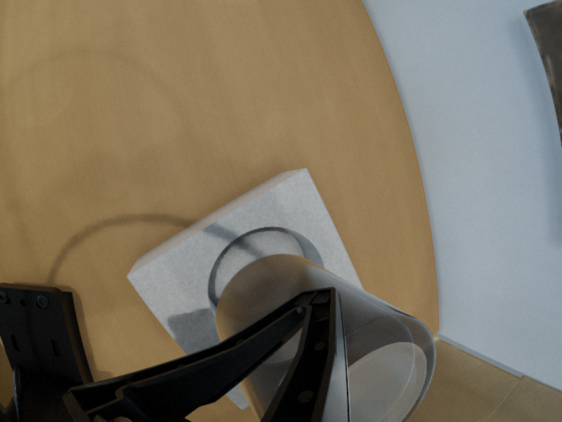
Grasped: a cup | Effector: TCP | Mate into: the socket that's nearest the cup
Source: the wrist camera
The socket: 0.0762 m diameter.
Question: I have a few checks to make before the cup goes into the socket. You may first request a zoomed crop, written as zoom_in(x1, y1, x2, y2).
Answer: zoom_in(140, 132, 430, 422)
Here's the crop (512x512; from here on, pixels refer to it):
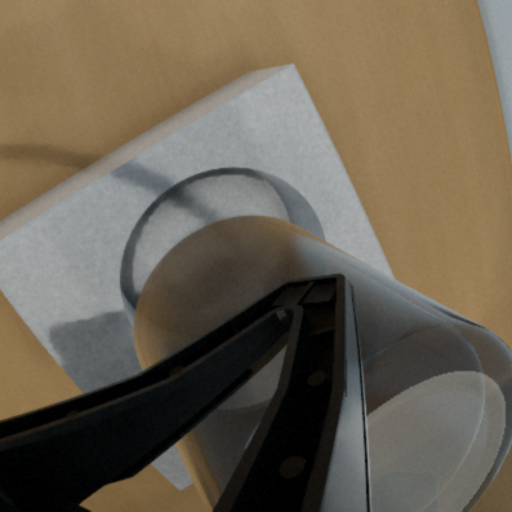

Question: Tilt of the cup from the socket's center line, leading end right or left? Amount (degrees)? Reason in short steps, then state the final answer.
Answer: Leading end at [244, 323]
50 mm back along its center line: [319, 402]
If it were straight, that would be at [315, 404]
The difference has a component of 3.8 px right
At about 3.88 px/mm, that's 3.8 / 3.88 = 1.0 mm
Its back end leans asin(1.0 / 50) = 1° that way, so its leading end points left
Final answer: Left, 1°

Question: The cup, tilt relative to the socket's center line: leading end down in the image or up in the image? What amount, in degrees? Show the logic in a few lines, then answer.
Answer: Leading end at [244, 323]
50 mm back along its center line: [319, 402]
If it were straight, that would be at [315, 404]
The difference has a component of 0.6 px up in the image
At about 3.32 px/mm, that's 0.6 / 3.32 = 0.2 mm
Its back end leans asin(0.2 / 50) = 0° that way
Final answer: 0°

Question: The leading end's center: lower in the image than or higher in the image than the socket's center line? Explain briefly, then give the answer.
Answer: Leading end at [244, 323], socket at [230, 276]
Gap along the axis ≈ 15.9 mm
Pushed straight in, it lands at [229, 305]
Its miss has a component of 28.6 px down in the image
Scale that way ≈ 2.62 px/mm
Offset = 28.6 / 2.62 = 10.9 mm
Final answer: Lower
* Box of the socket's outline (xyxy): [120, 167, 327, 371]
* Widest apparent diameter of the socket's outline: 216 px
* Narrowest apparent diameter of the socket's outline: 194 px
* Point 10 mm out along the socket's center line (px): [239, 286]
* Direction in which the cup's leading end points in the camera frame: [-0.36, -0.06, 0.93]
